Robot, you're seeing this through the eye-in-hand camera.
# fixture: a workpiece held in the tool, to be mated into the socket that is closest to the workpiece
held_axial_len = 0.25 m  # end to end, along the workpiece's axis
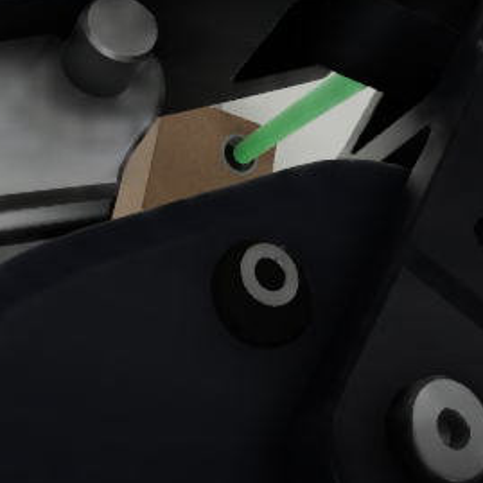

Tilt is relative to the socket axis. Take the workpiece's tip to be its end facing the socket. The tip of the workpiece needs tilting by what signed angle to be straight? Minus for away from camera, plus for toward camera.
+15°

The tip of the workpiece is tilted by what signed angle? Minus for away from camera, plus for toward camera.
-15°
